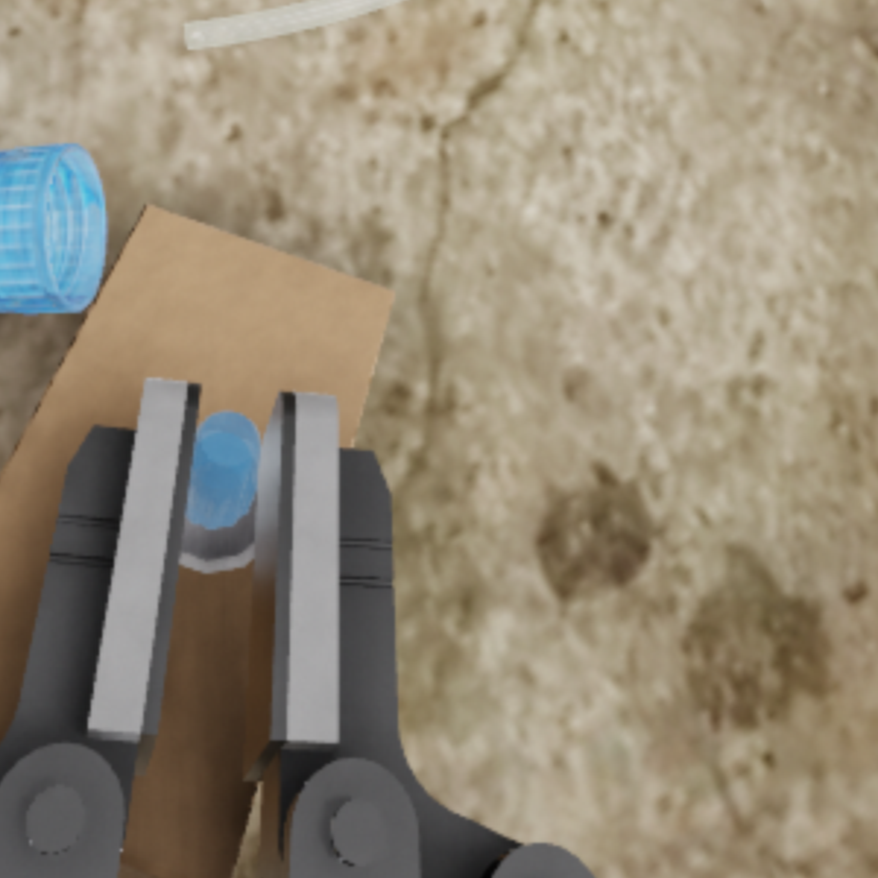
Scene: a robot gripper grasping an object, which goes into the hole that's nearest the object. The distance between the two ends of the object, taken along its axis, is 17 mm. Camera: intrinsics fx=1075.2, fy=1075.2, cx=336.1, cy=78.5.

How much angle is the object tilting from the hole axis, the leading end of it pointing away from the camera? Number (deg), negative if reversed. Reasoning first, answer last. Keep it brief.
If it were straight, the object would be seen about 25° from end-on
It's seen about 22° from end-on
Its rear end leans 25 - 22 = 3° nearer to the camera, so its leading end points further from the camera
So: 3

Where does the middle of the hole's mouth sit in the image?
x=212, y=498

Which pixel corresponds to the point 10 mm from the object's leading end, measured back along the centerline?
x=222, y=460

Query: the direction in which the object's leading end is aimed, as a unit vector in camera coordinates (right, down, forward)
[-0.19, 0.66, 0.73]

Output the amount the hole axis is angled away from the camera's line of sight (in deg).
25

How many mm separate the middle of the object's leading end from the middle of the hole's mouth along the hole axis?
3.3 mm

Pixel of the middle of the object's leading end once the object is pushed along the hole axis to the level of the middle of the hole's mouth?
x=211, y=499

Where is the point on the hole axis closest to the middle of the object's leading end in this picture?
x=215, y=487

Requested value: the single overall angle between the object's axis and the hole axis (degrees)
4
